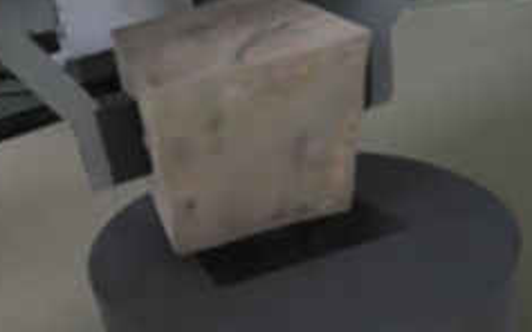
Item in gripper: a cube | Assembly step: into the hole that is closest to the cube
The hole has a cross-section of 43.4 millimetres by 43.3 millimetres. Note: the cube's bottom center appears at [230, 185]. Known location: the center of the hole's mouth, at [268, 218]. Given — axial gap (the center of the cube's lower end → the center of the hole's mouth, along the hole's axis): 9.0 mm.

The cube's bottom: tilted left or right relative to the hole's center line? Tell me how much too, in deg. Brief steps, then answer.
Bottom at [230, 185]
30 mm back along its center line: [221, 75]
If it were straight, that would be at [209, 68]
The difference has a component of 11.4 px right
At about 4.61 px/mm, that's 11.4 / 4.61 = 2.5 mm
Its top leans asin(2.5 / 30) = 5° that way, so its bottom points left
=> 5° left
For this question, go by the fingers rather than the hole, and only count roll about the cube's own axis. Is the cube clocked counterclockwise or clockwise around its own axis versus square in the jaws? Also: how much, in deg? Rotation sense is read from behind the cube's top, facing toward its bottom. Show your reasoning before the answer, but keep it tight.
Across its bottom, its midline runs from [155, 205] to [305, 164]
Square in the fingers, that would run from [156, 207] to [303, 162]
So it's rolled about 2° clockwise
=> 2° clockwise
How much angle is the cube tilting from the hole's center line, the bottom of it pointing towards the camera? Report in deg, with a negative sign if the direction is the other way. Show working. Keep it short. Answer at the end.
If it were straight, the cube would be seen about 67° from end-on
It's seen about 53° from end-on
Its top leans 67 - 53 = 14° closer to the camera, so its bottom points farther from the camera
=> -14
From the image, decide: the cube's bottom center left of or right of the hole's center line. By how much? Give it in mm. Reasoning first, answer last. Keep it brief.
Bottom at [230, 185], hole at [268, 218]
Gap along the axis ≈ 9.0 mm
Pushed straight in, it lands at [236, 216]
Its miss has a component of 31.3 px left
Scale that way ≈ 4.07 px/mm
Offset = 31.3 / 4.07 = 7.7 mm
=> 7.7 mm left
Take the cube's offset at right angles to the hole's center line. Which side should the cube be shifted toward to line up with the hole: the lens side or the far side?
the lens side
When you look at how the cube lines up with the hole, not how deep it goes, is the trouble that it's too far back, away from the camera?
Yes
